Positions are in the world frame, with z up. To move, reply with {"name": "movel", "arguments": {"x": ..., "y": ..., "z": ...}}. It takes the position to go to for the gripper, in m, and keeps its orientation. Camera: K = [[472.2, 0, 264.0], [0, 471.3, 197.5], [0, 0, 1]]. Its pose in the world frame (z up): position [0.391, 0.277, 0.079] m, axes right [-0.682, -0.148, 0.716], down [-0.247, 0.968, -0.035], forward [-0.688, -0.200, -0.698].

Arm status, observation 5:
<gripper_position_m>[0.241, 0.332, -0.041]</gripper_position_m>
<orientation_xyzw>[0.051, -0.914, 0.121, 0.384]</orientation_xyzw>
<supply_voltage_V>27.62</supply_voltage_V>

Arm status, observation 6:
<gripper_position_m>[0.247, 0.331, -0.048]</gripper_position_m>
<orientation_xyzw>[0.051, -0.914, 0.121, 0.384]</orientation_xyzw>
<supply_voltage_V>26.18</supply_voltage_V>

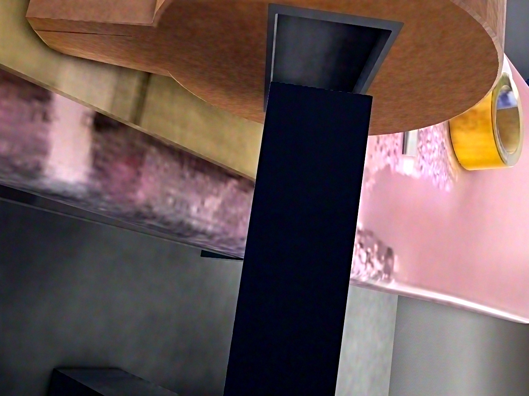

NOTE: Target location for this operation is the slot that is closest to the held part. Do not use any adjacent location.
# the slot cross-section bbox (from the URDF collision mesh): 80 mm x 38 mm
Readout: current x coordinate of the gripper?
0.247
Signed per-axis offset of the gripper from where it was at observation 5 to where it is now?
[0.006, -0.001, -0.007]
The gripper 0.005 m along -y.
{"name": "movel", "arguments": {"x": 0.247, "y": 0.326, "z": -0.048}}
